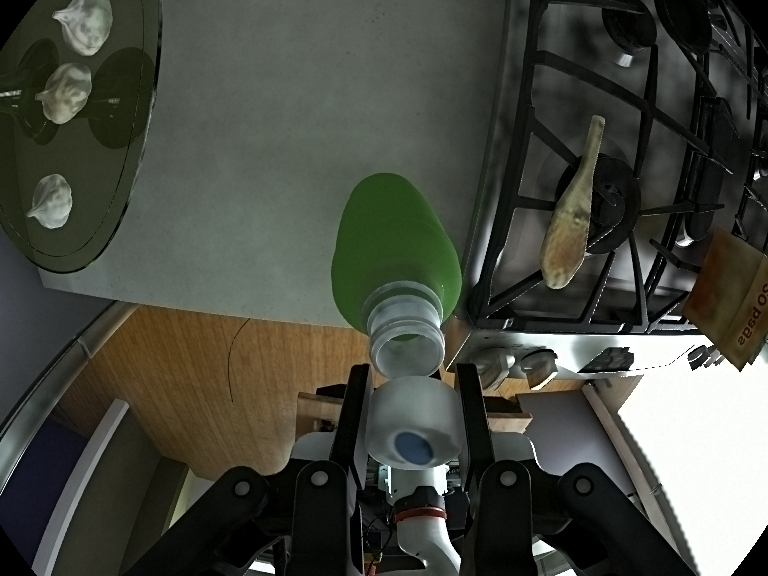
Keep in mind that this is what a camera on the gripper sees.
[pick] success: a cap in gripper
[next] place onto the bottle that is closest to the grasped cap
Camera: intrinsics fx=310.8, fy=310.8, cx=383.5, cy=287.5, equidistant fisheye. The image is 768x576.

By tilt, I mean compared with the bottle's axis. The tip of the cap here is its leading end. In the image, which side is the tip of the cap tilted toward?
Right
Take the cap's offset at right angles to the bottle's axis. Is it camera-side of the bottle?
No.
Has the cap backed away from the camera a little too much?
Yes
